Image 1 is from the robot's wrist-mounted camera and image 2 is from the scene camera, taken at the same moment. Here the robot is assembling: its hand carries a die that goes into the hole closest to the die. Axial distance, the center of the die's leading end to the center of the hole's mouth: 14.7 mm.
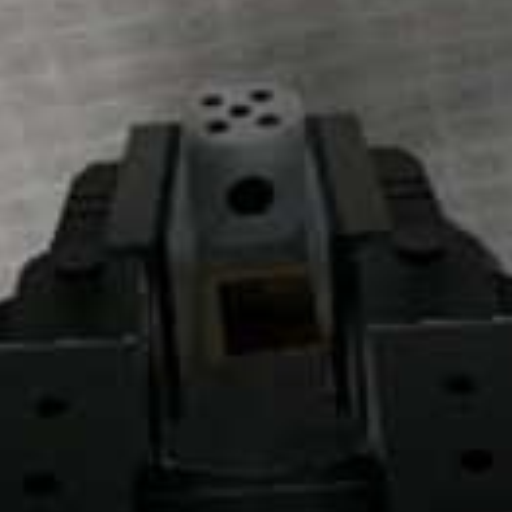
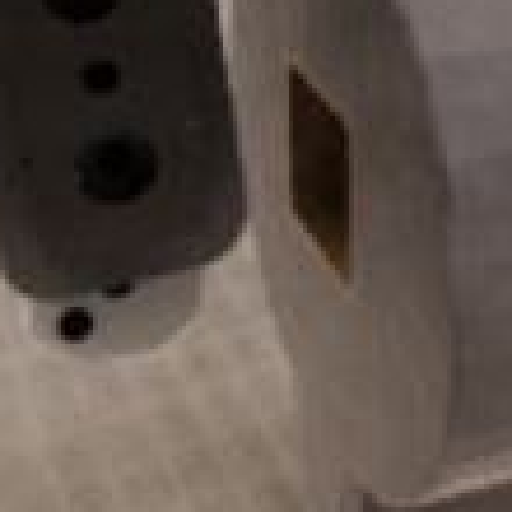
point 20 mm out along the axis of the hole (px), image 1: (260, 190)
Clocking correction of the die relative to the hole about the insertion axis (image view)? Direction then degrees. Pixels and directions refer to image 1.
CW 6 deg
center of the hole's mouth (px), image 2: (317, 171)
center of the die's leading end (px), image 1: (246, 213)
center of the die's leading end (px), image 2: (189, 237)
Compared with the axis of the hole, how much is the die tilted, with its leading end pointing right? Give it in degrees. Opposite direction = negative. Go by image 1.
-5
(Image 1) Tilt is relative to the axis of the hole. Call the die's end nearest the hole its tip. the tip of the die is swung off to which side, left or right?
left
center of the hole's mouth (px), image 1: (279, 310)
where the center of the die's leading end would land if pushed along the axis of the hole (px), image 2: (326, 211)
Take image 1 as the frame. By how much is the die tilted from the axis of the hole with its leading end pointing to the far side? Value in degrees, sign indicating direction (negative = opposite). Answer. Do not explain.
4
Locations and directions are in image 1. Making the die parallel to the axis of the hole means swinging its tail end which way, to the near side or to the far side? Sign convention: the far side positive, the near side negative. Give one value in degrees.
4
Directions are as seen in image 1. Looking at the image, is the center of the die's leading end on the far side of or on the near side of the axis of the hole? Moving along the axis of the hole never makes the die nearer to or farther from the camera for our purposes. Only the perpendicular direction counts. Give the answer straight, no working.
far side
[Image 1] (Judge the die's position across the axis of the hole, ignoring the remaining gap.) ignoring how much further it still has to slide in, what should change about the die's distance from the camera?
make it closer
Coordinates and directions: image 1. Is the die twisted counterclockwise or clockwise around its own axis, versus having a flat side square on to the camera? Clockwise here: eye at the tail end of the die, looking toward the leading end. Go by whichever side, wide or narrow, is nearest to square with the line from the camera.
counterclockwise
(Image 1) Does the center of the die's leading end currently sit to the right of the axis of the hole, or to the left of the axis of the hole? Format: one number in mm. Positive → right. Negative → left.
-2.4
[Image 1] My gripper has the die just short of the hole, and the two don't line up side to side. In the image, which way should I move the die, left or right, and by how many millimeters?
Right, 2.4 mm
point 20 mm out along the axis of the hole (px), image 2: (130, 205)
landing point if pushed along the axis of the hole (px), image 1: (260, 299)
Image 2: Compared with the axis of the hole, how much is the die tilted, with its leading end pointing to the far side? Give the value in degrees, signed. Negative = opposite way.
-3
